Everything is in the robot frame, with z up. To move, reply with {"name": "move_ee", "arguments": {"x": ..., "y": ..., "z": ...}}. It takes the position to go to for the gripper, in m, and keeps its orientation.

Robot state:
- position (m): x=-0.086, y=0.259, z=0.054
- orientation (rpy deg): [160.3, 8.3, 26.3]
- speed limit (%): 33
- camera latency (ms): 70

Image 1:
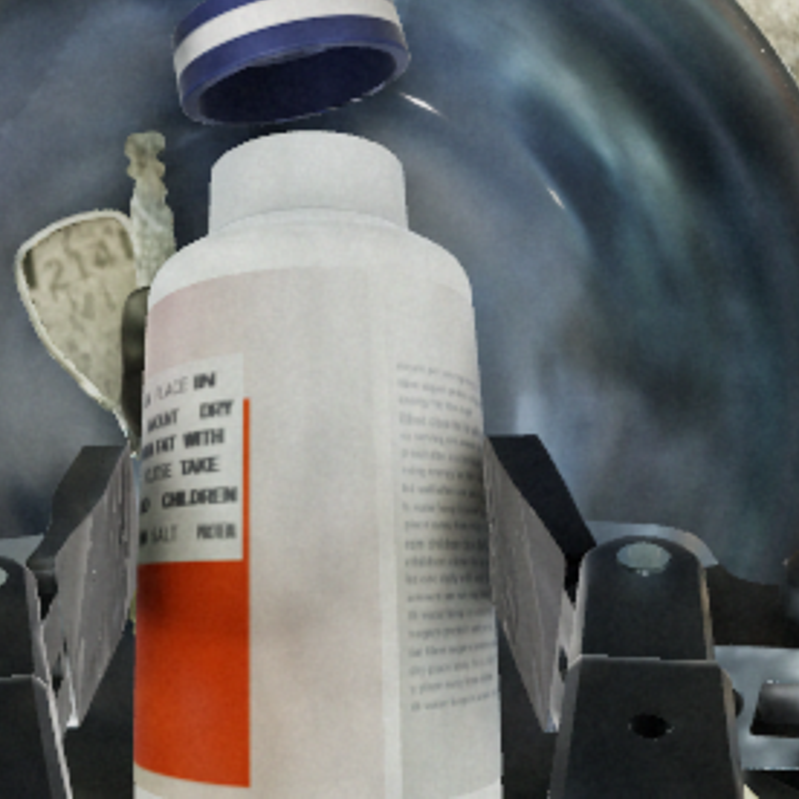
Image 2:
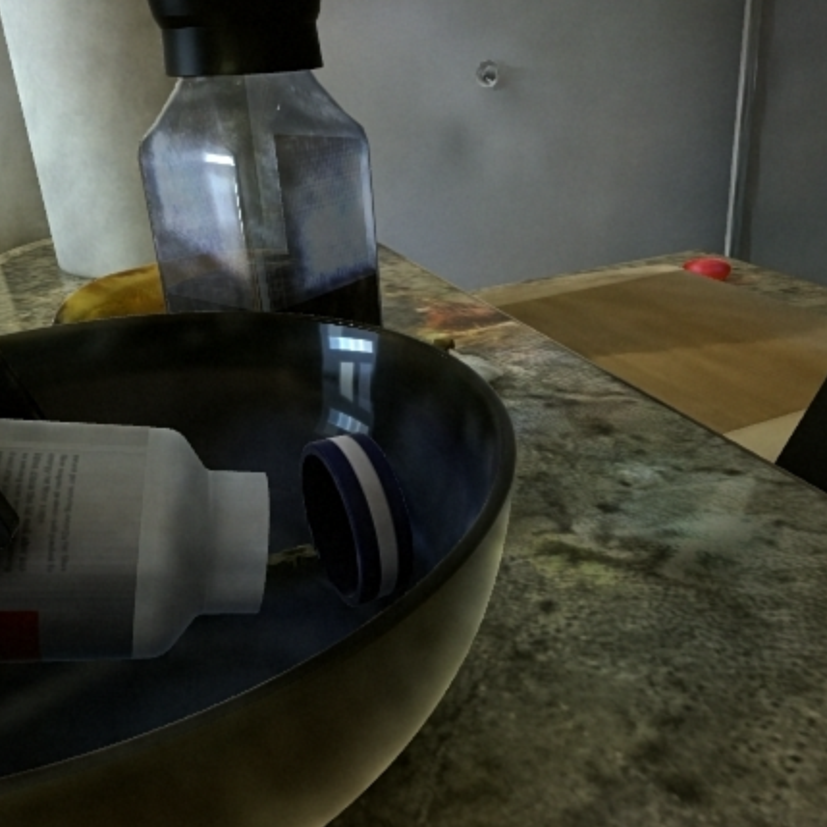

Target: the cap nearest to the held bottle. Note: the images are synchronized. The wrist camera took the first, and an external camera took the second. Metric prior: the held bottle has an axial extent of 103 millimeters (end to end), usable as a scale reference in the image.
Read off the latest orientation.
[160.3, 8.3, 26.3]

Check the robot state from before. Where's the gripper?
x=-0.086, y=0.259, z=0.054
